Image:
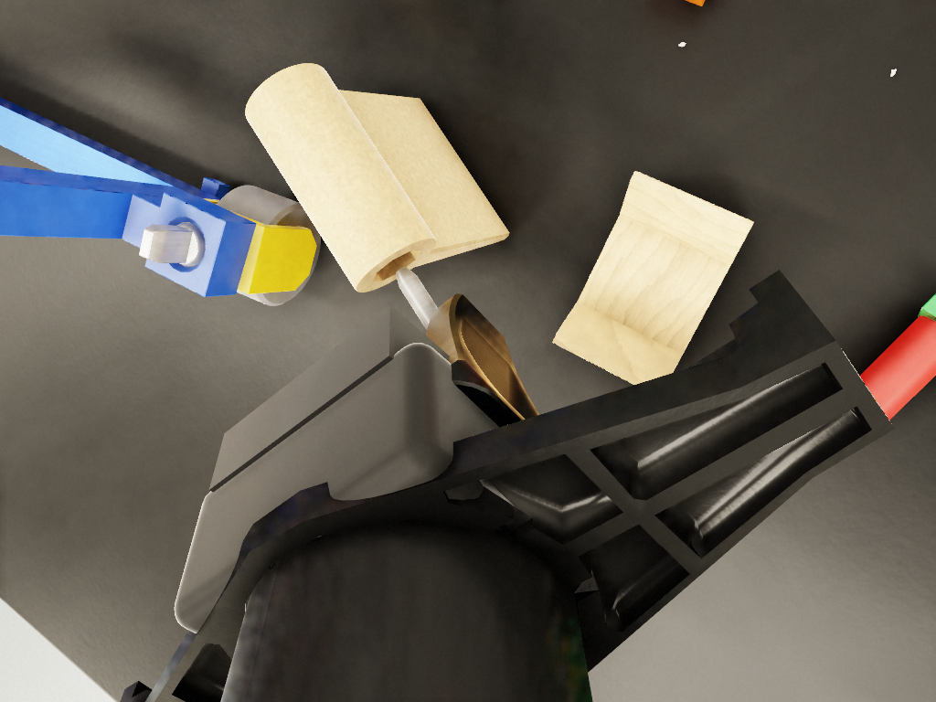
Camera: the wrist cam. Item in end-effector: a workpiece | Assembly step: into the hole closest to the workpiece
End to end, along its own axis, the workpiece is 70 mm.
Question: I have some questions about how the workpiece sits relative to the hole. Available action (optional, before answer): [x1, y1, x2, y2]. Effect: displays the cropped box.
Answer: [350, 220, 450, 320]
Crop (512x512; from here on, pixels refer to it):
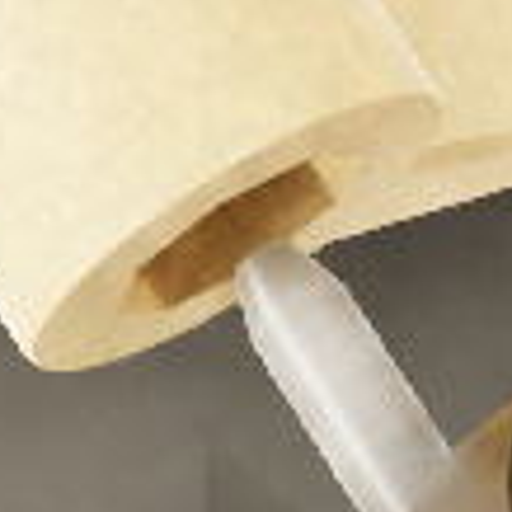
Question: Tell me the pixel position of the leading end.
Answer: (260, 255)
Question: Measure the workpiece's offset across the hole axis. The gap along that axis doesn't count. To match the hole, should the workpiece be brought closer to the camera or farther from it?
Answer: Farther
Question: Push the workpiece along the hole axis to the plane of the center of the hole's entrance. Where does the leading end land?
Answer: (238, 220)
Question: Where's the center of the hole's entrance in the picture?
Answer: (239, 235)
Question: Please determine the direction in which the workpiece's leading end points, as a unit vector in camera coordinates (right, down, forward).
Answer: [-0.54, -0.84, 0.11]
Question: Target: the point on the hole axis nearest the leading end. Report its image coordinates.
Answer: (261, 269)
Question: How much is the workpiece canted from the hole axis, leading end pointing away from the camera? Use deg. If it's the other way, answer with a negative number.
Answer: 0.7
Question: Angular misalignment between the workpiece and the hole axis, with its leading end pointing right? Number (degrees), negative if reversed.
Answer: 0.2
